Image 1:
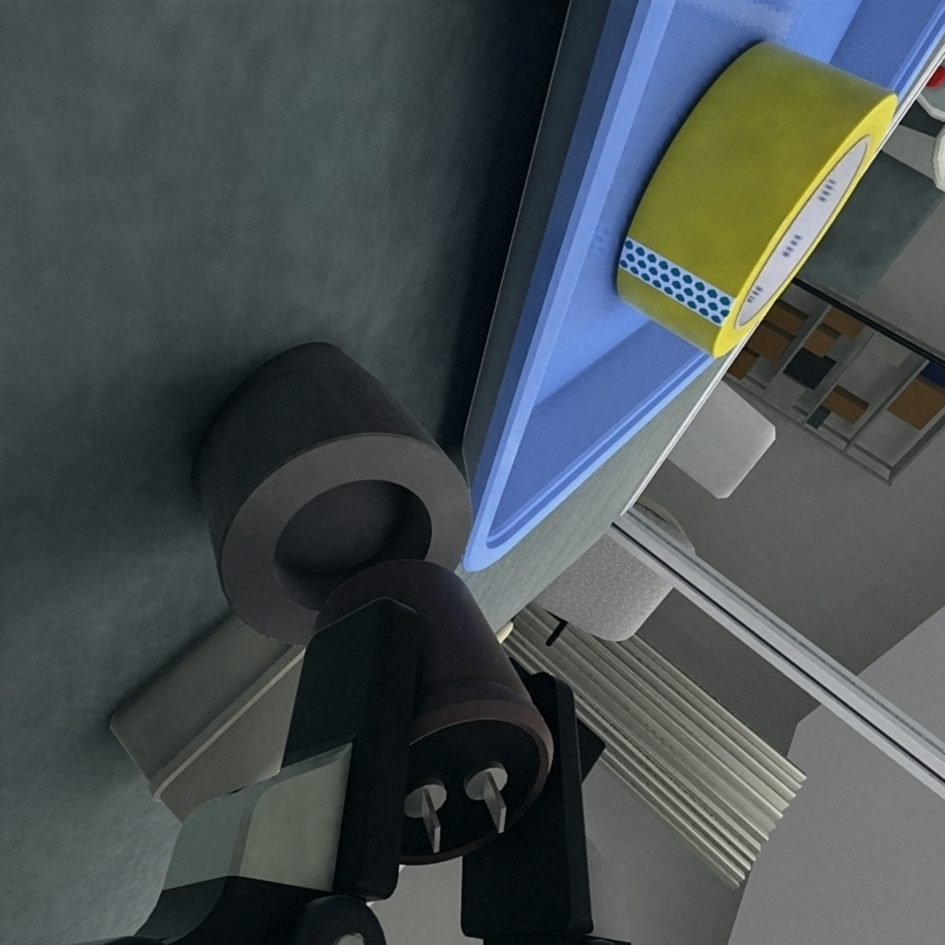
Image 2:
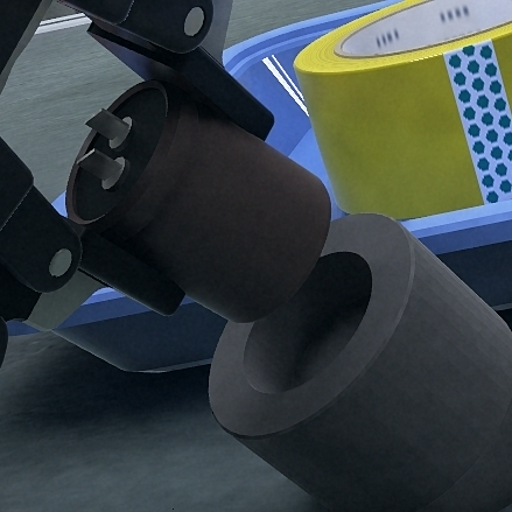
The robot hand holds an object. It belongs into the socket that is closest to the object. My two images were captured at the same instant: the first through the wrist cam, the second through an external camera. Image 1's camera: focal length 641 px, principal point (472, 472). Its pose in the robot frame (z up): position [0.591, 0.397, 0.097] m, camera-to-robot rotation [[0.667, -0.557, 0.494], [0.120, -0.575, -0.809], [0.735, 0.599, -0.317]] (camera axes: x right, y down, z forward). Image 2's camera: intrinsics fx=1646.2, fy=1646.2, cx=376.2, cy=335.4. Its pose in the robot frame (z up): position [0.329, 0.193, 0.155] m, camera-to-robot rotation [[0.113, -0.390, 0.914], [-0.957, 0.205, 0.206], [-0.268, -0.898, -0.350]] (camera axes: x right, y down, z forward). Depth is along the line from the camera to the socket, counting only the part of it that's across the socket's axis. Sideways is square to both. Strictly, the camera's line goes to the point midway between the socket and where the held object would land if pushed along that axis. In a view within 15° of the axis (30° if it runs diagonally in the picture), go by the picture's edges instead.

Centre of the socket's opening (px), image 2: (306, 321)
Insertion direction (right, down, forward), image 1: [-0.43, -0.50, 0.75]

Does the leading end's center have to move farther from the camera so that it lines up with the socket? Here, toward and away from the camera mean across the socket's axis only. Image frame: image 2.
Yes

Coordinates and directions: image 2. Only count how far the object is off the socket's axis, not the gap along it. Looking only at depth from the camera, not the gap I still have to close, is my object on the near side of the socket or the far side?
It's on the near side.
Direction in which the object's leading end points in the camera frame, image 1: [-0.34, -0.43, 0.84]
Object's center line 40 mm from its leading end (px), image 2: (111, 149)
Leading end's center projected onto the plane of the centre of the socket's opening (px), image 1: (367, 572)
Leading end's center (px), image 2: (275, 249)

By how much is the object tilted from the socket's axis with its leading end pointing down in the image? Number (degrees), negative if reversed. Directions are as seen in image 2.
-8
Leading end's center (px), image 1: (394, 627)
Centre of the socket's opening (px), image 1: (356, 549)
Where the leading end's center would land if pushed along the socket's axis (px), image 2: (333, 300)
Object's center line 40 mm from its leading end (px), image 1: (458, 799)
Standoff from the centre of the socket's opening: 17.6 mm
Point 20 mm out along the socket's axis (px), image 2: (239, 264)
